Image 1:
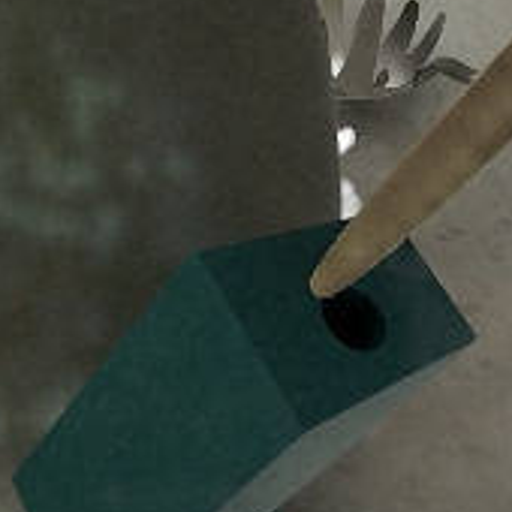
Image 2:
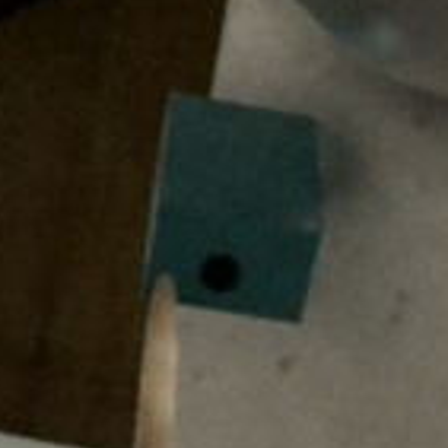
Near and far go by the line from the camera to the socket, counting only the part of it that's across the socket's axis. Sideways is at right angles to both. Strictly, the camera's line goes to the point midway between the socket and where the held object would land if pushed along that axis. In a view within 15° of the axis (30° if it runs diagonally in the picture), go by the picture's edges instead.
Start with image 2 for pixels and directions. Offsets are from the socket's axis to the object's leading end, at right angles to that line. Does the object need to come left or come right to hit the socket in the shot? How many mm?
Right, 10 mm
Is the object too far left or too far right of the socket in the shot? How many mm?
Left, 10 mm
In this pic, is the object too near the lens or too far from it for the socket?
Too near
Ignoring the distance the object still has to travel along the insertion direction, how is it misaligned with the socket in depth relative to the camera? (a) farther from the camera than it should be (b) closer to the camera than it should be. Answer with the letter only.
b
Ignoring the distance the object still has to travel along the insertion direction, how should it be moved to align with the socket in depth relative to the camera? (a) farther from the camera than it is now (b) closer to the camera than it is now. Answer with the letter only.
a
